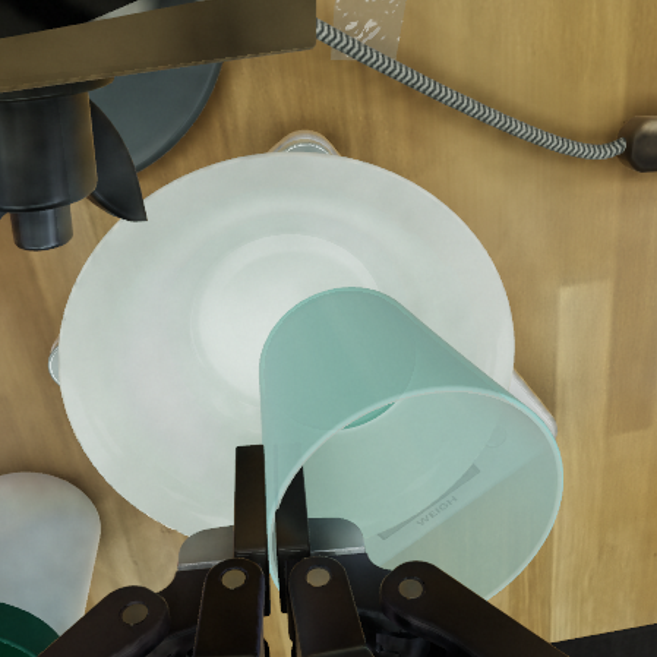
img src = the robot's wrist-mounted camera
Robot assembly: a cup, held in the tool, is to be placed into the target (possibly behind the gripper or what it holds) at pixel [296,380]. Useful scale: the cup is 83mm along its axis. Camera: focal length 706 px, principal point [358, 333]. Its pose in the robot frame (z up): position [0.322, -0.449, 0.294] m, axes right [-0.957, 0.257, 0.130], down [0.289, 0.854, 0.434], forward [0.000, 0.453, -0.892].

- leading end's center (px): [341, 361]
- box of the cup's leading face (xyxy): [259, 285, 419, 431]
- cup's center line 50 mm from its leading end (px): [384, 445]
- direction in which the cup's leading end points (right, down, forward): [-0.27, -0.44, 0.86]
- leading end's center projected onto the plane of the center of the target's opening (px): [339, 355]

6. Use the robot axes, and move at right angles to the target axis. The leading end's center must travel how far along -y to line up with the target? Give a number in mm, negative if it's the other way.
-5

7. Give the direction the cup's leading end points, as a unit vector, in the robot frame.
[0.13, -0.06, -0.99]

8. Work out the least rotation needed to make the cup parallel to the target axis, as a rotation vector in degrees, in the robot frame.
[3, 7, 0]

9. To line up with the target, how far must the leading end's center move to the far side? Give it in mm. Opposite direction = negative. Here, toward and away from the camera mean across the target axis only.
7

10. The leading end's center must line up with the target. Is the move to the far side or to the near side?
far side

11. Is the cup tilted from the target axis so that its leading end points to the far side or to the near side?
near side

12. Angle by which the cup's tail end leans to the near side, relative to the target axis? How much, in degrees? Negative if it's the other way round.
-2

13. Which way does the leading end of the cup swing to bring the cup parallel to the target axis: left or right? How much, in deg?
right, 8°

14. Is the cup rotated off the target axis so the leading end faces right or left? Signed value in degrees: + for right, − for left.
-8

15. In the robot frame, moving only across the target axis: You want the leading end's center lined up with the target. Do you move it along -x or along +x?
+x
